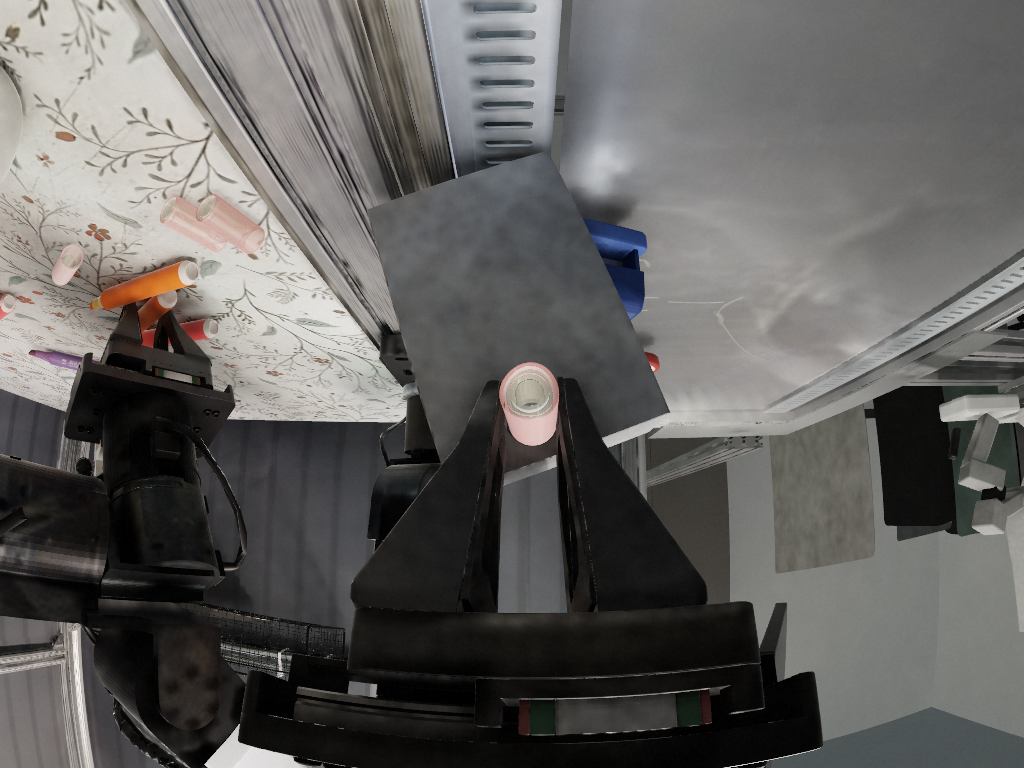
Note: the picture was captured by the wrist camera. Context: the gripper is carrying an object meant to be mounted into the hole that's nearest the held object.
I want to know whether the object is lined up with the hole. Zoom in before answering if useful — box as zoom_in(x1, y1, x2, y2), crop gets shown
zoom_in(460, 360, 580, 480)
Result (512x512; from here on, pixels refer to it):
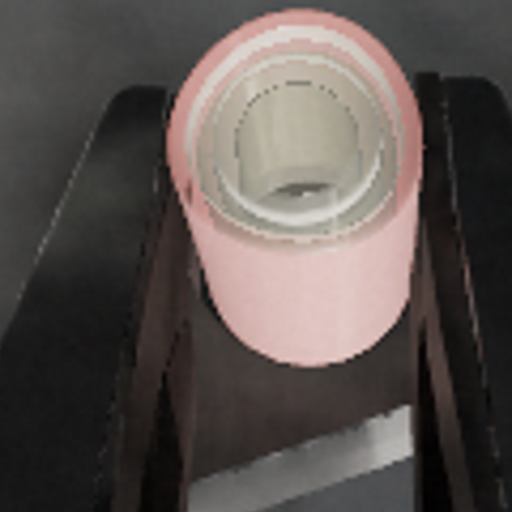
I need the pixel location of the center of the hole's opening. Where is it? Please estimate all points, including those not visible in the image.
(308, 234)
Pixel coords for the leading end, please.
(310, 263)
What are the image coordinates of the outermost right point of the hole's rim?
(434, 232)
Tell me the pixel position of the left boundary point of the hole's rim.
(183, 235)
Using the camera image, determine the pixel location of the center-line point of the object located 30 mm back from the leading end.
(298, 155)
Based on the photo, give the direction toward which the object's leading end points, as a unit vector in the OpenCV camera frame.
[0.06, 0.28, 0.96]
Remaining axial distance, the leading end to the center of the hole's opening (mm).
Unclear from nearly end-on: probably 0 to 12 mm. A look from the side would help.
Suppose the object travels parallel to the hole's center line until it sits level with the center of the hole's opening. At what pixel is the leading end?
(310, 268)
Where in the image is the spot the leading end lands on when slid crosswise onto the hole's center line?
(308, 229)
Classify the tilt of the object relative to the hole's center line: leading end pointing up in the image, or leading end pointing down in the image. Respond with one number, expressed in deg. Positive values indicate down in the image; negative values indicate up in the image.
1
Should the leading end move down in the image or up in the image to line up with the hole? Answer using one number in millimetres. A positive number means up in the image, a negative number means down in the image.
2.5
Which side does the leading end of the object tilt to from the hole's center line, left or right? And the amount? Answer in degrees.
Right, 1°
